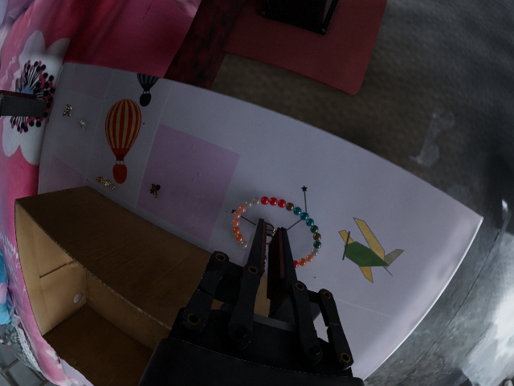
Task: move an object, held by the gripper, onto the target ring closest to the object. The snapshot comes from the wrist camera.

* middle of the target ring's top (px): (267, 230)
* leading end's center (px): (265, 237)
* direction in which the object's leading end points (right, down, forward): [0.09, -0.39, 0.92]
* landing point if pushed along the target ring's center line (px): (267, 233)
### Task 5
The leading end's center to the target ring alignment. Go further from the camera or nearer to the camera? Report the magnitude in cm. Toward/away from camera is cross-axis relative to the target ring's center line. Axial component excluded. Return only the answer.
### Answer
nearer, 0.33 cm
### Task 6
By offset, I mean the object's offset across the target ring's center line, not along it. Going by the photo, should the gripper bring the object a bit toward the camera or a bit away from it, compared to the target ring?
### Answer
A bit toward the camera, 3.3 mm.
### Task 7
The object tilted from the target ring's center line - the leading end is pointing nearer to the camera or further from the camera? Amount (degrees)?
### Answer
Unclear from this view: somewhere between 20° nearer and 33° further. A closer look or another angle would help.
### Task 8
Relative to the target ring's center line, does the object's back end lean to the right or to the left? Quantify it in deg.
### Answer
Unclear from this view: somewhere between 2° right and 55° right. I'd look again from closer, or from another side.
